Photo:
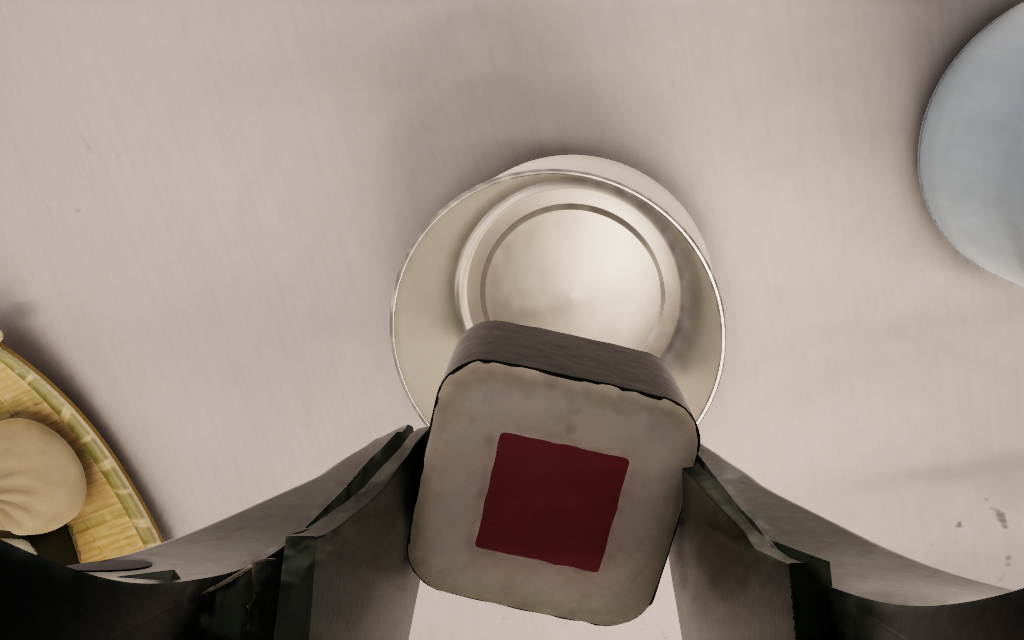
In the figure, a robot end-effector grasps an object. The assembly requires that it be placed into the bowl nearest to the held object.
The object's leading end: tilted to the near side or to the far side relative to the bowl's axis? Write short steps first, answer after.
Leading end at x=548, y=437
20 mm back along its center line: x=549, y=486
If it were straight, that would be at x=532, y=487
The difference has a component of 6.8 px to the near side
At about 5.34 px/mm, that's 6.8 / 5.34 = 1.3 mm
Its rear end leans asin(1.3 / 20) = 4° that way, so its leading end points to the far side
Final answer: far side

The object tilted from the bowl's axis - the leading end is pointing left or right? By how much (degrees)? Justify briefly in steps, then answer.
Leading end at x=548, y=437
20 mm back along its center line: x=549, y=486
If it were straight, that would be at x=532, y=487
The difference has a component of 15.1 px right
At about 6.06 px/mm, that's 15.1 / 6.06 = 2.5 mm
Its rear end leans asin(2.5 / 20) = 7° that way, so its leading end points left
Final answer: 7° left

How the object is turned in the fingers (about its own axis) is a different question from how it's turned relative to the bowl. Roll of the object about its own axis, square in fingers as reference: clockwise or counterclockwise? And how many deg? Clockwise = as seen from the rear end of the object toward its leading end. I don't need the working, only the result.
13° clockwise

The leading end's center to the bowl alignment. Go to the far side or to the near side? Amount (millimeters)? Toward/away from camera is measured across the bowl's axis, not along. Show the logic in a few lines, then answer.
Leading end at x=548, y=437, bowl at x=551, y=340
Gap along the axis ≈ 112.5 mm
Pushed straight in, it lands at x=596, y=294
Its miss has a component of 59.9 px to the near side
Scale that way ≈ 2.87 px/mm
Offset = 59.9 / 2.87 = 20.9 mm
Final answer: 20.9 mm to the far side

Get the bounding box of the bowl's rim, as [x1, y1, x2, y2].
[394, 174, 720, 488]

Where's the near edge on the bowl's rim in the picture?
x=612, y=185

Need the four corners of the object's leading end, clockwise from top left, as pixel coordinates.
x=461, y=308, x=686, y=357, x=629, y=555, x=420, y=511

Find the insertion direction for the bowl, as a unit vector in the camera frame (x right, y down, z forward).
[0.18, -0.27, 0.94]

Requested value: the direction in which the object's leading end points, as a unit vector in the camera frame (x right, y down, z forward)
[0.05, -0.26, 0.96]

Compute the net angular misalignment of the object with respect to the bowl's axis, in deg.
8
